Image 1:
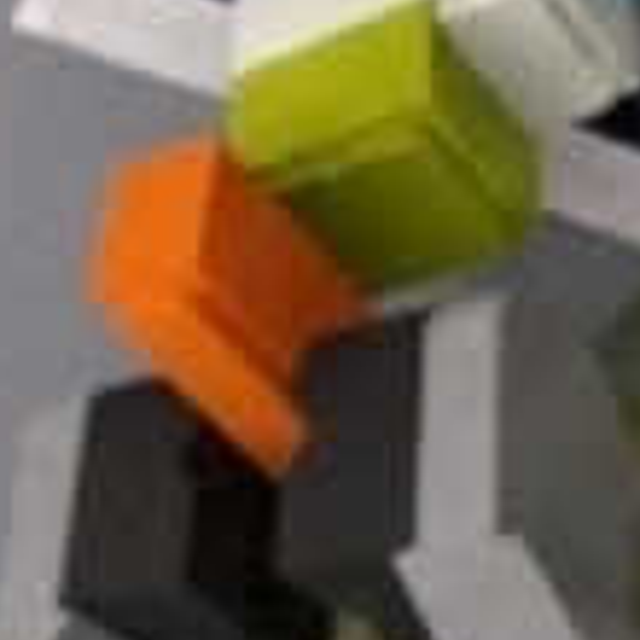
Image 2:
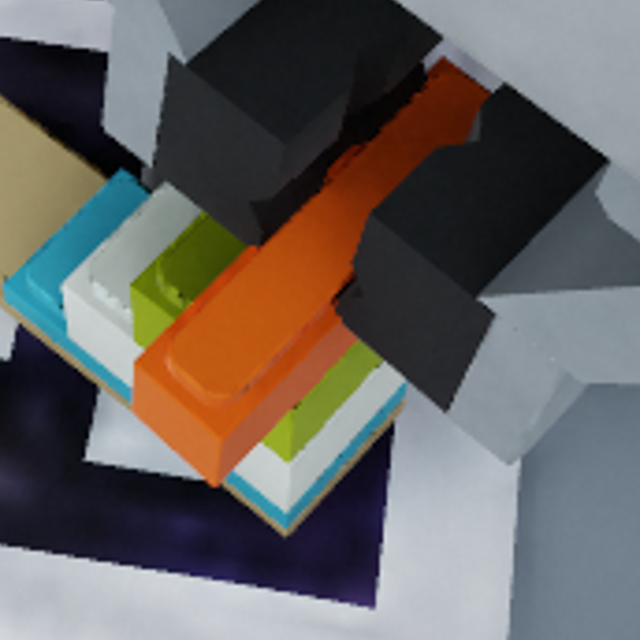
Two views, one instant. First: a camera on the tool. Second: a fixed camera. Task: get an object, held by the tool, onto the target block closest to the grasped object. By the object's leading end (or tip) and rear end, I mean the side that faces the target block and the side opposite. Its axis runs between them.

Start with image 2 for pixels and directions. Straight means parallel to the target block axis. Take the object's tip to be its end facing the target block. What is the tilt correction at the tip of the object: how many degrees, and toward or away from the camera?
4° toward the camera

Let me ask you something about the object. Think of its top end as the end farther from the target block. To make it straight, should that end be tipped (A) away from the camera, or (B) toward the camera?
A

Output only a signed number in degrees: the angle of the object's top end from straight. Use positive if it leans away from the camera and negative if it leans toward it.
-4

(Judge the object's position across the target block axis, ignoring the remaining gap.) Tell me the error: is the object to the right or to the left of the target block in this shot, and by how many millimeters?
To the right, 3.5 millimeters

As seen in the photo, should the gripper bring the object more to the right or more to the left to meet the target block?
It should bring it more to the left.

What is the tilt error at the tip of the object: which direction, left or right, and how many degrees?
Left, 3°

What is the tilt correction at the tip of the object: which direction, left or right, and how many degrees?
Right, 3°

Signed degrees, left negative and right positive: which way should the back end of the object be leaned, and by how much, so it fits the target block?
-3°

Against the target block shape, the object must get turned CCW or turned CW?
CCW

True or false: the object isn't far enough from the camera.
True

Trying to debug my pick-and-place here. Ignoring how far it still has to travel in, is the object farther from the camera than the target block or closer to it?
Closer
